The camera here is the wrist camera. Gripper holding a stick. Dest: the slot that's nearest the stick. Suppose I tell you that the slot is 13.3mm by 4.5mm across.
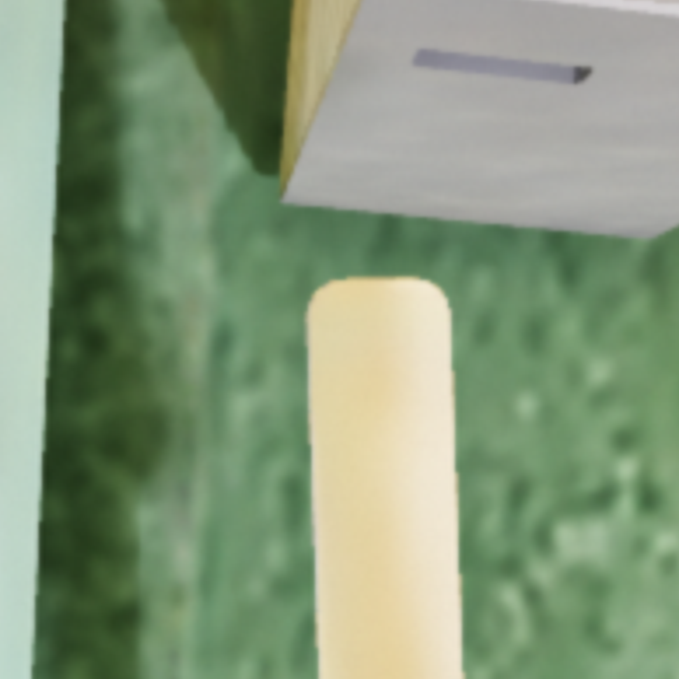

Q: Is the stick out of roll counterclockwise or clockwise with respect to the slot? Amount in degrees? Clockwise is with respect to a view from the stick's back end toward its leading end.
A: 1° counterclockwise
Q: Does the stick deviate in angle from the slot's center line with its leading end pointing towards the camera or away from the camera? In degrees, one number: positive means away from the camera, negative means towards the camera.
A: 0
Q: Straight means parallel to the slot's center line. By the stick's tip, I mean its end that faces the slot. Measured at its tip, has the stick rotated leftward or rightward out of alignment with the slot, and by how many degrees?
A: Leftward, 6°
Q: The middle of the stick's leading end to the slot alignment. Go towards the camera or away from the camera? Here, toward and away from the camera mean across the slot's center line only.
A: towards
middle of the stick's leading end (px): (377, 280)
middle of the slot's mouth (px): (501, 67)
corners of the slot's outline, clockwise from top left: (418, 48), (596, 68), (579, 84), (408, 65)
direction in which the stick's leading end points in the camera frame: [-0.03, -1.00, 0.00]
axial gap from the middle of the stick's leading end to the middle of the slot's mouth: 16.1 mm
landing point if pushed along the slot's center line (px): (392, 68)
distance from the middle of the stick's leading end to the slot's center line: 8.5 mm
